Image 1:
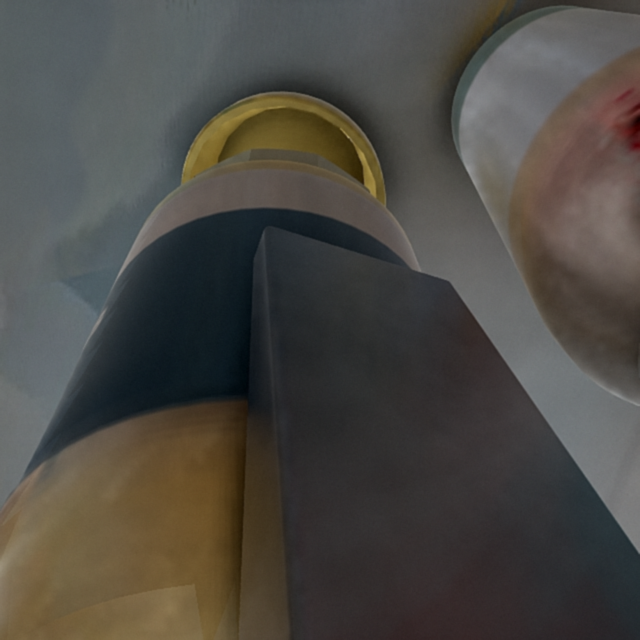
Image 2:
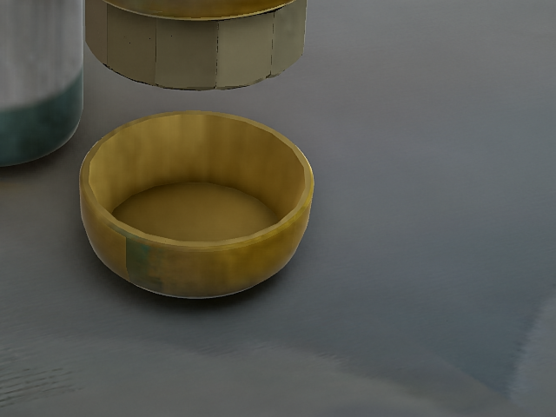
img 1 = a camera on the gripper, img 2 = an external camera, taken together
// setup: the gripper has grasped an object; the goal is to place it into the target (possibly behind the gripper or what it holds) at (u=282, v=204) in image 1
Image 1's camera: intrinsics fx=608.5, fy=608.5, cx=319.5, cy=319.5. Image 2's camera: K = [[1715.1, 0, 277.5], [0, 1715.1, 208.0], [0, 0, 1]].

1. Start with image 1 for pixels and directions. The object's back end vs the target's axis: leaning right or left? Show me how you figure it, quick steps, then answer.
Leading end at (277, 256)
10 mm back along its center line: (277, 276)
If it were straight, that would be at (272, 274)
The difference has a component of 5.3 px right
At about 4.39 px/mm, that's 5.3 / 4.39 = 1.2 mm
Its back end leans asin(1.2 / 10) = 7° that way, so its leading end points left
Answer: Right

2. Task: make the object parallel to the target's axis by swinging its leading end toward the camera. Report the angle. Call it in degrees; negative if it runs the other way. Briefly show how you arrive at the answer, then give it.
Leading end at (277, 256)
10 mm back along its center line: (277, 276)
If it were straight, that would be at (272, 274)
The difference has a component of 0.6 px away from the camera
At about 3.91 px/mm, that's 0.6 / 3.91 = 0.2 mm
Its back end leans asin(0.2 / 10) = 1° that way, so its leading end points toward the camera
Answer: -1
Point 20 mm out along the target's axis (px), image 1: (273, 229)
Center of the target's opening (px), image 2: (197, 175)
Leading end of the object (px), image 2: (196, 44)
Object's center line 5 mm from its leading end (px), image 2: (197, 26)
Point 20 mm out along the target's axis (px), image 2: (200, 111)
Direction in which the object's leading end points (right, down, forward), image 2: [-0.05, 0.86, 0.50]
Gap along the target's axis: 37.7 mm
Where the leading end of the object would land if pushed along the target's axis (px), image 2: (191, 167)
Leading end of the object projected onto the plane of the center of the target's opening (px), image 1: (294, 206)
